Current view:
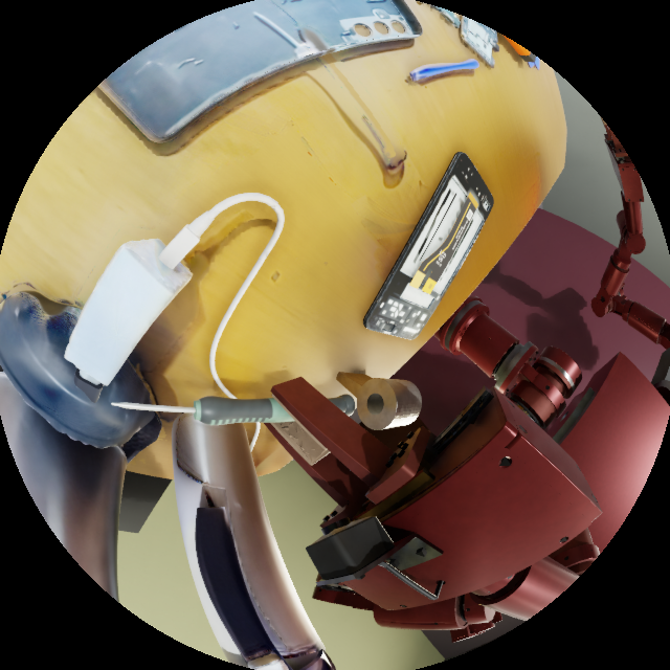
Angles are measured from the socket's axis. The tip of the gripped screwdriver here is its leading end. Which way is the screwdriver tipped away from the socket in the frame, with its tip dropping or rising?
rising
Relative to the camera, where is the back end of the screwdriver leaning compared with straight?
Toward the camera
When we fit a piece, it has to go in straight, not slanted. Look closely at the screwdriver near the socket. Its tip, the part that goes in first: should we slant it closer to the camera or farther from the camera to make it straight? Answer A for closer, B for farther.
A
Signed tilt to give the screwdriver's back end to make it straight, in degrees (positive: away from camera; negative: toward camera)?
+3°
